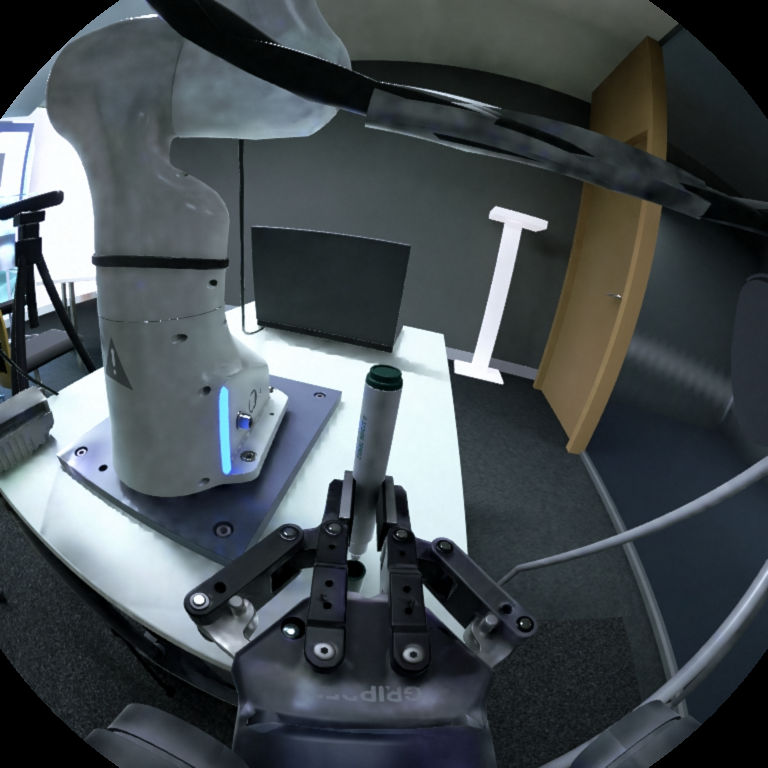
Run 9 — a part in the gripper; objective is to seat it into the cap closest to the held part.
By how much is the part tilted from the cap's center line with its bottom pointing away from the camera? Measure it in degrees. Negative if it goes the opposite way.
0
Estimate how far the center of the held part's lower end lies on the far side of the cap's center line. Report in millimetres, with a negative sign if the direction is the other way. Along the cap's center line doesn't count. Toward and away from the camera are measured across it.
6
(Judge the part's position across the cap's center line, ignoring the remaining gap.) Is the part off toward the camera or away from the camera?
away from the camera
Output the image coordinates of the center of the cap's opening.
(353, 569)
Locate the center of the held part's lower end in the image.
(354, 559)
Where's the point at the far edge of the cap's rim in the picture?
(354, 561)
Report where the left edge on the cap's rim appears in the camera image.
(343, 567)
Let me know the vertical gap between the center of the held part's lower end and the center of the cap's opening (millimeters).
3
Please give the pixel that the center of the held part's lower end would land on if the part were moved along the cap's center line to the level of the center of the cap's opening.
(354, 562)
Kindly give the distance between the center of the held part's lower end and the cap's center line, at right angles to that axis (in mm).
6
